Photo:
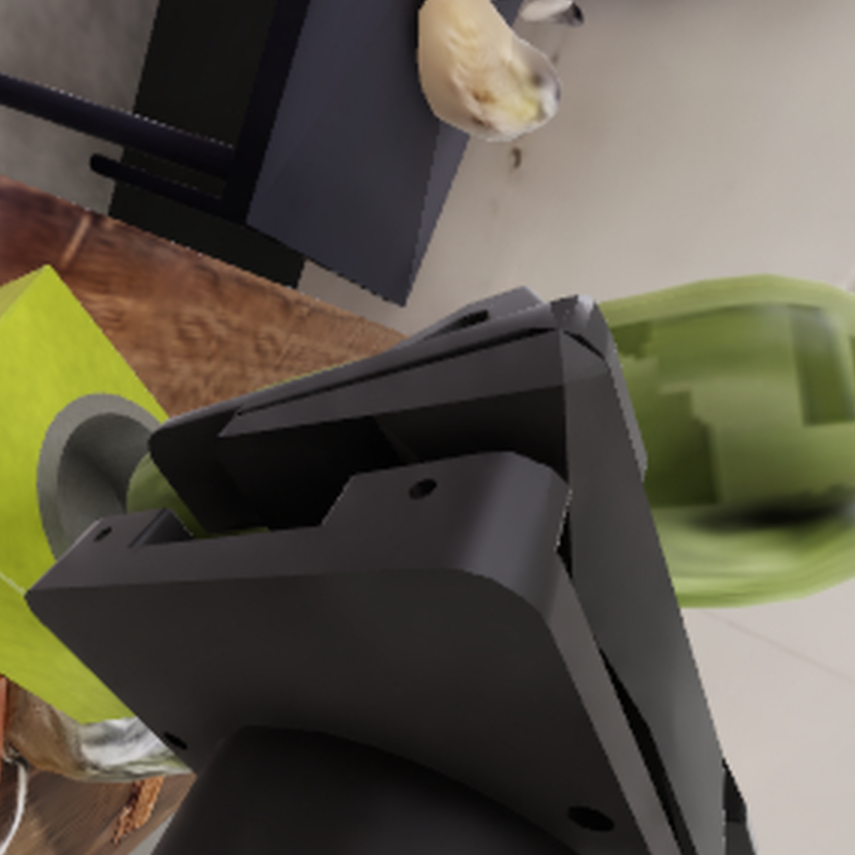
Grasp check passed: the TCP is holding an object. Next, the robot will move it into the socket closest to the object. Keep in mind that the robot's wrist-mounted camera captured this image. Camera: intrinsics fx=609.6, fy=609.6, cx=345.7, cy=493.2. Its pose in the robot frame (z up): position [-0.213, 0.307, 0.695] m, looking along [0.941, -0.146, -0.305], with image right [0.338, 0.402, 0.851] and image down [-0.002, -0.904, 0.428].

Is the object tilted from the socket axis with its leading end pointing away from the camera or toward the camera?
away
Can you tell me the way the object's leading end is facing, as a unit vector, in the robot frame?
[0.27, -0.49, -0.83]
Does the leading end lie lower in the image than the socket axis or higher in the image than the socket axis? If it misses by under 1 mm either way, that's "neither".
lower
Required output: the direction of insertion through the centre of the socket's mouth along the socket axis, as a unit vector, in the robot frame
[0.00, -0.63, -0.78]
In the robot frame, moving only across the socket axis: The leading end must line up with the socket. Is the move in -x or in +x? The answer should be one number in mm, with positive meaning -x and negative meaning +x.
12.8
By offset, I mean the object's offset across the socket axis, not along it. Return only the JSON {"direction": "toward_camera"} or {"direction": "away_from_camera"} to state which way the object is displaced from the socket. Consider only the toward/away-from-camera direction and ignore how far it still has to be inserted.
{"direction": "away_from_camera"}
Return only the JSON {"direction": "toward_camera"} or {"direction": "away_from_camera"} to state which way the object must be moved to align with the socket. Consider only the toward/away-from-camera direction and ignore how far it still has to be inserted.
{"direction": "toward_camera"}
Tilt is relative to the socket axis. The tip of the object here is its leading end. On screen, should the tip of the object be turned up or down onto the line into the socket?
down
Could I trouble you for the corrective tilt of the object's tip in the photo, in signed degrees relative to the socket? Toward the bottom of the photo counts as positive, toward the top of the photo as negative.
+5°
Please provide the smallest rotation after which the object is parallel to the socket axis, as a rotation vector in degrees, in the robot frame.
[-8, 12, -10]
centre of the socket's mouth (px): [136, 509]
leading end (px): [182, 508]
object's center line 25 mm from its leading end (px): [234, 501]
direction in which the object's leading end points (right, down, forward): [-0.81, 0.09, 0.58]
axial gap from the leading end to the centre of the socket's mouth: 8.3 mm
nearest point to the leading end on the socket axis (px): [157, 503]
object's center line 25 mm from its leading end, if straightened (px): [246, 490]
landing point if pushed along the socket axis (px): [162, 513]
